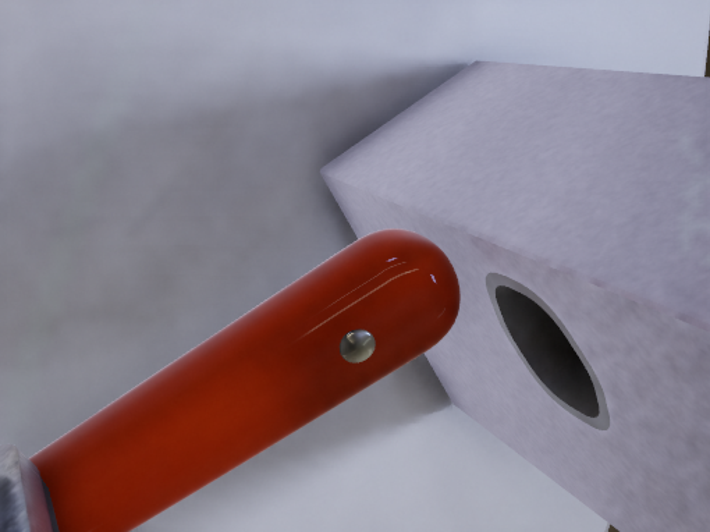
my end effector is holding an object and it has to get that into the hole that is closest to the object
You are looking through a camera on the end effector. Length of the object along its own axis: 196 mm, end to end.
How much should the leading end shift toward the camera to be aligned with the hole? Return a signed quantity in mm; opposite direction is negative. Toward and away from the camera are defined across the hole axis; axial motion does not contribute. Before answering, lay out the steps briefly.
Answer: Leading end at [448, 260], hole at [546, 351]
Gap along the axis ≈ 5.3 mm
Pushed straight in, it lands at [478, 237]
Its miss has a component of 19.1 px toward the camera
Scale that way ≈ 2.3 px/mm
Offset = 19.1 / 2.3 = 8.3 mm
So: -8.3
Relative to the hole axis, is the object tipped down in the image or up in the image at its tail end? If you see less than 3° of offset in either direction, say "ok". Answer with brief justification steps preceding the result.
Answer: Leading end at [448, 260]
50 mm back along its center line: [138, 454]
If it were straight, that would be at [142, 490]
The difference has a component of 38.5 px up in the image
At about 7.62 px/mm, that's 38.5 / 7.62 = 5.1 mm
Its tail end leans asin(5.1 / 50) = 6° that way, so its leading end points down in the image
So: Up
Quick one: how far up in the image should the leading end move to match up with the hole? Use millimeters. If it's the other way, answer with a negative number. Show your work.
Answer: Leading end at [448, 260], hole at [546, 351]
Gap along the axis ≈ 5.3 mm
Pushed straight in, it lands at [478, 237]
Its miss has a component of 131.4 px up in the image
Scale that way ≈ 7.14 px/mm
Offset = 131.4 / 7.14 = 18.4 mm
So: -18.4
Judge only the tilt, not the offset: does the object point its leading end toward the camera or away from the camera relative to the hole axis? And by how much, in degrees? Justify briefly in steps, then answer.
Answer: If it were straight, the object would be seen about 73° from end-on
It's seen about 84° from end-on
Its tail end leans 84 - 73 = 11° away from the camera, so its leading end points toward the camera
So: 11° toward
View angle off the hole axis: 72°
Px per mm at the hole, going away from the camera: 2.2
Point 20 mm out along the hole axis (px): [439, 437]
